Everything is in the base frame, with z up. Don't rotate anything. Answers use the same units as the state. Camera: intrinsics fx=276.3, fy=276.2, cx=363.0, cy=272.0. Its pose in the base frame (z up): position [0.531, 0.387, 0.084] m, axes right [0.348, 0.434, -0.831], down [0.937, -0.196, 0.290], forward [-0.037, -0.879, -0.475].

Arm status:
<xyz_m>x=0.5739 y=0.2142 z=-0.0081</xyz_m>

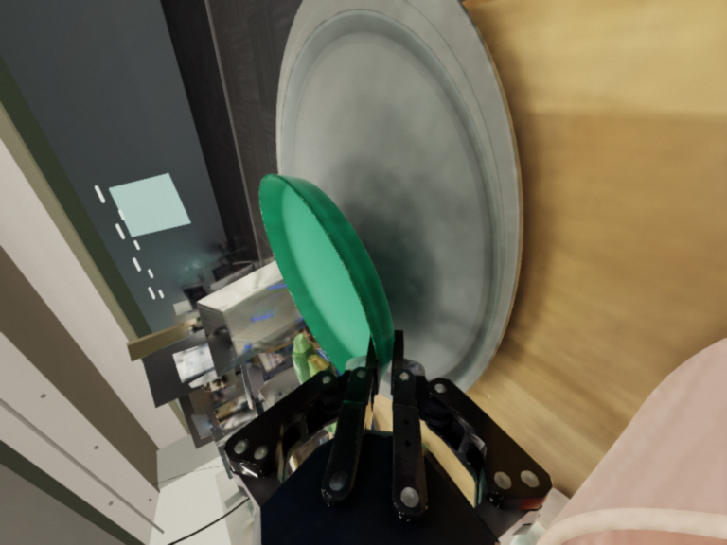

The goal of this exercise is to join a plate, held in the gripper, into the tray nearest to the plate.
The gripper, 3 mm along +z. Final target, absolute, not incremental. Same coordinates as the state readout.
x=0.5739 y=0.2142 z=-0.0051
